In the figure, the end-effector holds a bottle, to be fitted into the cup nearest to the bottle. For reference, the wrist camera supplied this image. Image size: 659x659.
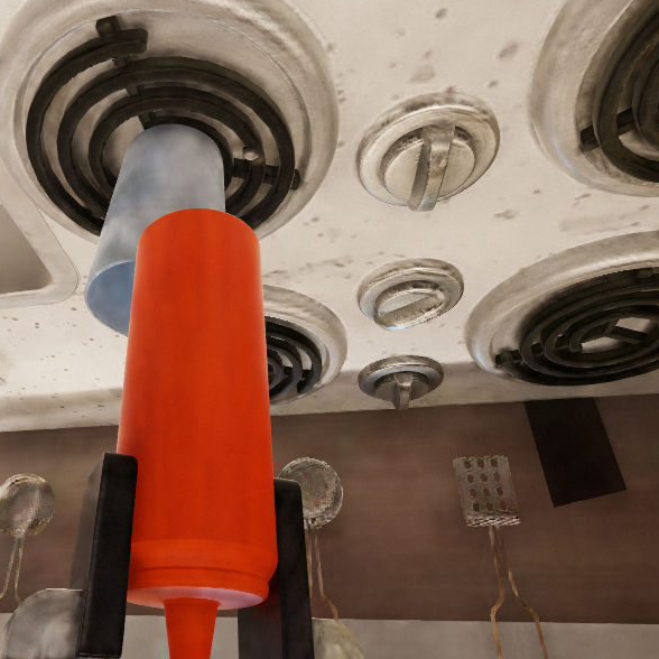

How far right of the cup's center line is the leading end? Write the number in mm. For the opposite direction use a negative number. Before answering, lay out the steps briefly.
Leading end at (198, 249), cup at (158, 304)
Gap along the axis ≈ 5.0 mm
Pushed straight in, it lands at (199, 235)
Its miss has a component of 35.9 px right
Scale that way ≈ 3.33 px/mm
Offset = 35.9 / 3.33 = 10.8 mm
Final answer: 10.8
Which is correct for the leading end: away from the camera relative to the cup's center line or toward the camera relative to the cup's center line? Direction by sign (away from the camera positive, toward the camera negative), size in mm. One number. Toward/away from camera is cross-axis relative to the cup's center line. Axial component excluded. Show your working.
Leading end at (198, 249), cup at (158, 304)
Gap along the axis ≈ 5.0 mm
Pushed straight in, it lands at (199, 235)
Its miss has a component of 71.8 px toward the camera
Scale that way ≈ 2.07 px/mm
Offset = 71.8 / 2.07 = 34.7 mm
Final answer: -34.7
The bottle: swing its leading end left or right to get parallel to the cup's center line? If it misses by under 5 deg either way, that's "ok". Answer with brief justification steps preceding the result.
Leading end at (198, 249)
50 mm back along its center line: (195, 418)
If it were straight, that would be at (190, 418)
The difference has a component of 4.1 px right
At about 4.42 px/mm, that's 4.1 / 4.42 = 0.9 mm
Its tail end leans asin(0.9 / 50) = 1° that way, so its leading end points left
Final answer: ok
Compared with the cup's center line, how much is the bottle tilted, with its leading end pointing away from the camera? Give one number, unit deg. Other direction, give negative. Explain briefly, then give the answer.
If it were straight, the bottle would be seen about 49° from end-on
It's seen about 49° from end-on
Its tail end leans 49 - 49 = 0°
Final answer: 0
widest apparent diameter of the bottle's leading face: 123 px
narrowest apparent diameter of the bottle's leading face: 81 px
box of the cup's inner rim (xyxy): [87, 259, 229, 341]
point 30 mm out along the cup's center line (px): (151, 387)
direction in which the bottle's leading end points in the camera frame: [0.03, -0.84, 0.54]
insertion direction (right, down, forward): [0.04, -0.85, 0.53]
